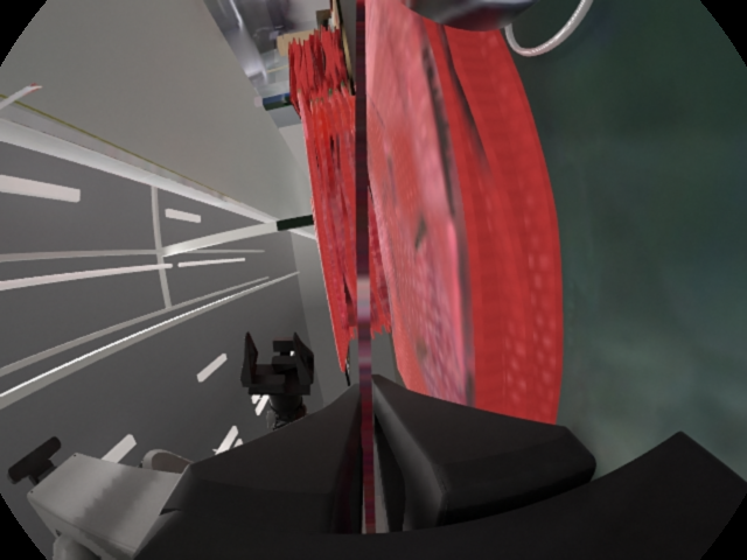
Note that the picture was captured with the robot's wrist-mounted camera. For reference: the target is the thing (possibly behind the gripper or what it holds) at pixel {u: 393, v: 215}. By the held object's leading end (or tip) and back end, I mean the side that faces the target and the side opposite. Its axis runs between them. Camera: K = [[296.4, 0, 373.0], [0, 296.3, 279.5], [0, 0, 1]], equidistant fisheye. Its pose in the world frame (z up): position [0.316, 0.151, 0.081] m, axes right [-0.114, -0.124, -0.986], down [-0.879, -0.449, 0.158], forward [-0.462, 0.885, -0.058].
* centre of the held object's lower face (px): [363, 276]
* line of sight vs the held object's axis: 89 deg
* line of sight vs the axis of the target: 81 deg
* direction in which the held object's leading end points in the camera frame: [1.00, -0.02, 0.05]
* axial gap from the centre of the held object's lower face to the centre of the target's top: 22.8 mm
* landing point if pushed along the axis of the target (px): [405, 270]
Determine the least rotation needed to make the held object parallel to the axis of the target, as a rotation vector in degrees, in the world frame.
[4, -7, 0]
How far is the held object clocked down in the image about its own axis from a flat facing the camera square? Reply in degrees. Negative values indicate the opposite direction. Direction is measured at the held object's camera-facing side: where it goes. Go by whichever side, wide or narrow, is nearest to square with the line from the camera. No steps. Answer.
-2
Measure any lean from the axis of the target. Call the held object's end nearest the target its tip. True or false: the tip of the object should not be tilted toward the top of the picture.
False
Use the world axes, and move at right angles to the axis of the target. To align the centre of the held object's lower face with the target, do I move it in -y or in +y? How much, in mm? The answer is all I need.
+y, 23.9 mm
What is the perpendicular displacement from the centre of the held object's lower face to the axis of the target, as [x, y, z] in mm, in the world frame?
[24.5, 23.9, 0.0]
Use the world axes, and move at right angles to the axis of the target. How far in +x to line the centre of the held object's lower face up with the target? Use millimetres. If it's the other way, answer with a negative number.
24.5
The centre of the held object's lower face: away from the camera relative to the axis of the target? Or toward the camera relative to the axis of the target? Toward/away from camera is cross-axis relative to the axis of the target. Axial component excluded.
toward
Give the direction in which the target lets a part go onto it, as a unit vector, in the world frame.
[0.00, 0.00, -1.00]
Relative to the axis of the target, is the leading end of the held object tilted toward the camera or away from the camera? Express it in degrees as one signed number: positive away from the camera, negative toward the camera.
-1
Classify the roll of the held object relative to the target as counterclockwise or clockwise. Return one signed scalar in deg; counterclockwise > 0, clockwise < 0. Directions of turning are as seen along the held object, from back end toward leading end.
7
